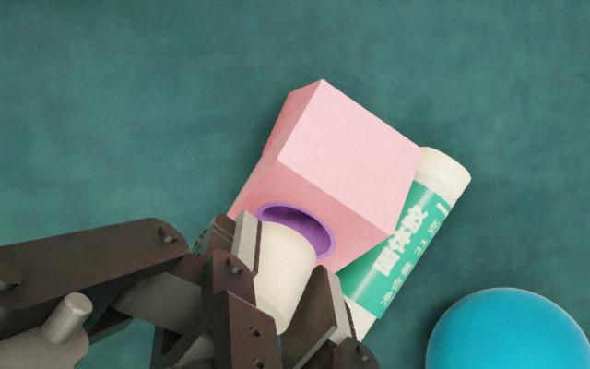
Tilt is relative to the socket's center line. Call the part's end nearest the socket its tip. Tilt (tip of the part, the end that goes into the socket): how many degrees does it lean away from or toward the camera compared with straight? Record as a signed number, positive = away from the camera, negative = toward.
3°
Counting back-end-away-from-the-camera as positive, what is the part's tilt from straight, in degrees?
-3 degrees
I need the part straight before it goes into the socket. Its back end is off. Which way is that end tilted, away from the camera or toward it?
Toward the camera.
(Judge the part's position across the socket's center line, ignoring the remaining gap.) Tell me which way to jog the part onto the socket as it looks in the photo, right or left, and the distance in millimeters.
Right, 1.9 millimeters
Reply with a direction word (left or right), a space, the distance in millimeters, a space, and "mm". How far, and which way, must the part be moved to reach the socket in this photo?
right 1.9 mm
